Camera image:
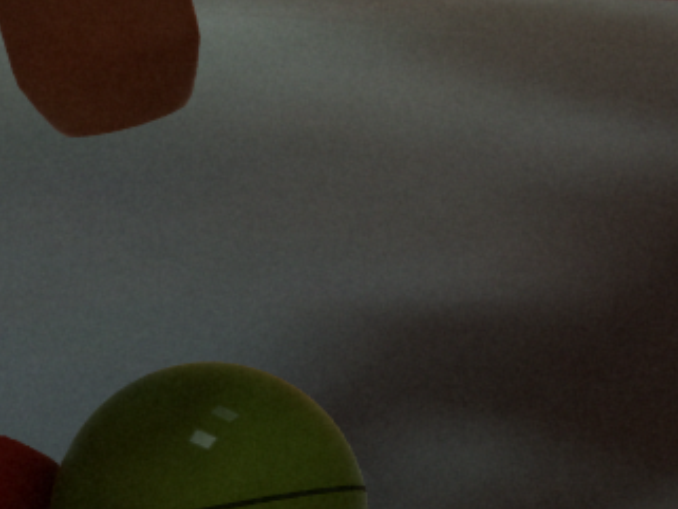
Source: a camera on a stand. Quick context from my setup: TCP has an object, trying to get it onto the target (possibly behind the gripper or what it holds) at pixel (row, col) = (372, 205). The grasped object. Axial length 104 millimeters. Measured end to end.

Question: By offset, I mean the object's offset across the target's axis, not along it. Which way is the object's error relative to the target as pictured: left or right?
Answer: Left
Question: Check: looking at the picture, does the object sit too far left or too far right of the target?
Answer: Too far left
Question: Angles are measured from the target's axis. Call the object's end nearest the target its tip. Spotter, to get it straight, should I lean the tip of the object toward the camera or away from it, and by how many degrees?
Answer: Away from the camera, 2°
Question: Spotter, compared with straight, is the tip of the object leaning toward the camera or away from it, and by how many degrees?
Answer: Toward the camera, 2°
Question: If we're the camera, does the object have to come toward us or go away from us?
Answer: away from us
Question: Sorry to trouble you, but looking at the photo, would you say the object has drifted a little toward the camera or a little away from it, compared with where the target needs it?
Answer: toward
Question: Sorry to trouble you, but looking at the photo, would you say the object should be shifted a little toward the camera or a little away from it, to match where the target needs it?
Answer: away
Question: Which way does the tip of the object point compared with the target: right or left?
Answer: Right
